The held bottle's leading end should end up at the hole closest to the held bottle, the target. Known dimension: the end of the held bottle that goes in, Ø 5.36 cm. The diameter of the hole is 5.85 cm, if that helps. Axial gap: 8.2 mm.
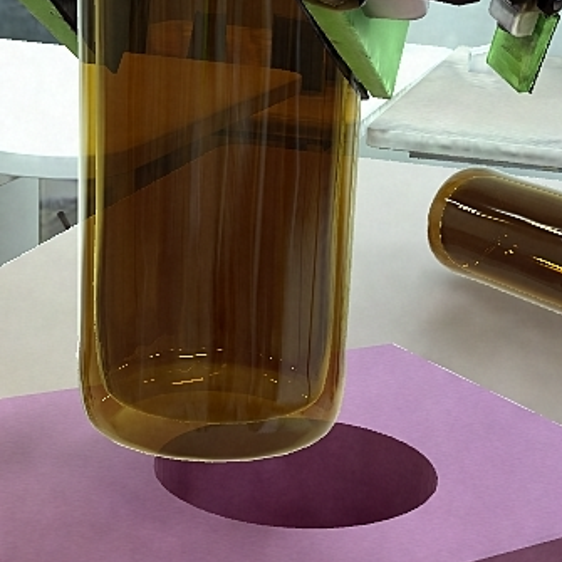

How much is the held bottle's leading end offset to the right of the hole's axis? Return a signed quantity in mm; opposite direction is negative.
-18
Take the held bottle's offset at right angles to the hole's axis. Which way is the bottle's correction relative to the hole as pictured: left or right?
Right
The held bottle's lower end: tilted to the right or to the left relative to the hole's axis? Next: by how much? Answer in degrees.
Right, 1°
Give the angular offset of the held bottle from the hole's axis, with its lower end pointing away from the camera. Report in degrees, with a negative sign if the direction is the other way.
-1
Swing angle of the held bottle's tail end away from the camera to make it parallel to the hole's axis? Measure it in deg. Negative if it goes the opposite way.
-1
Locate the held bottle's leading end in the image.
(212, 423)
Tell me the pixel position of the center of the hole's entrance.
(297, 467)
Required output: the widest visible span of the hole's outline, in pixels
284 px
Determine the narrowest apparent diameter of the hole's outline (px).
110 px
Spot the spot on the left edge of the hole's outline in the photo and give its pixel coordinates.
(153, 460)
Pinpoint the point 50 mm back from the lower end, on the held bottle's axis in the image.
(219, 179)
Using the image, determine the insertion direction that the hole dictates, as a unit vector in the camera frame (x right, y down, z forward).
[-0.09, 0.94, 0.34]
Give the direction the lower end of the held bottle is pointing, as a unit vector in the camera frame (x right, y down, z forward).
[-0.08, 0.94, 0.33]
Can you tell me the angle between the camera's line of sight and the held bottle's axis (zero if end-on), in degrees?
70°
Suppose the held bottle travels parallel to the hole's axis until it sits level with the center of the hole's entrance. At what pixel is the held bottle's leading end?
(210, 460)
